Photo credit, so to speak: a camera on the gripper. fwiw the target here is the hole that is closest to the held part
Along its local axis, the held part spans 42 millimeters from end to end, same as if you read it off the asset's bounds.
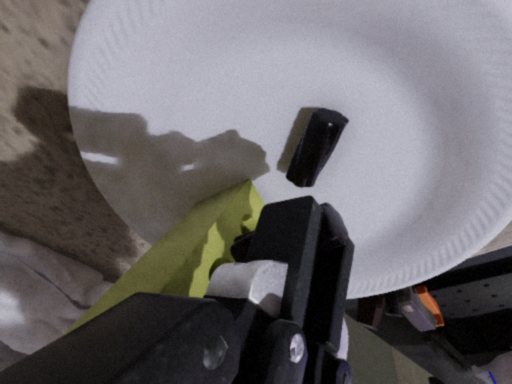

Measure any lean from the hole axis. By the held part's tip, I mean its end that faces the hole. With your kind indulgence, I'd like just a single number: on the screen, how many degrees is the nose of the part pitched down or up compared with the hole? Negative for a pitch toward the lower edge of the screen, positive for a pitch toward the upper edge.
-3°

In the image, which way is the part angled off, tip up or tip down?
Tip down

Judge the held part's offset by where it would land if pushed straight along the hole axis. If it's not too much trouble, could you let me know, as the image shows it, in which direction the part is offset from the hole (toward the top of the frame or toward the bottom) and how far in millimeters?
Toward the top of the frame, 7 mm

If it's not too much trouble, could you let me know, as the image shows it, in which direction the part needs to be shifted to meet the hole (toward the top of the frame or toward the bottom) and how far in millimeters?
Toward the bottom of the frame, 7 mm

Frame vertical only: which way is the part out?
Toward the top

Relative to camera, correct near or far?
Near
